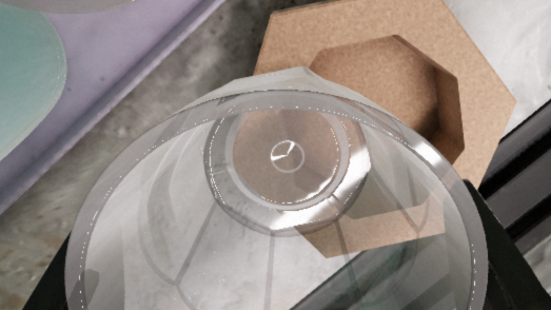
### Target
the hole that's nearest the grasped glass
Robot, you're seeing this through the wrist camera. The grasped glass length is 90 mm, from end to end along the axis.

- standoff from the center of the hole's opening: 2.7 mm
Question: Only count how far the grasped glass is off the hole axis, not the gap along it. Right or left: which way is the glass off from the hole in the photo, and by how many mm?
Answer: Left, 33.6 mm
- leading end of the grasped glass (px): (287, 153)
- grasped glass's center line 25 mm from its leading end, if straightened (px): (287, 177)
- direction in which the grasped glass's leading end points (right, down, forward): [-0.11, -0.33, 0.94]
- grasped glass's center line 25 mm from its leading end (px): (287, 177)
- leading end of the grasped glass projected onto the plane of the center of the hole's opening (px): (287, 151)
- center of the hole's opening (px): (374, 132)
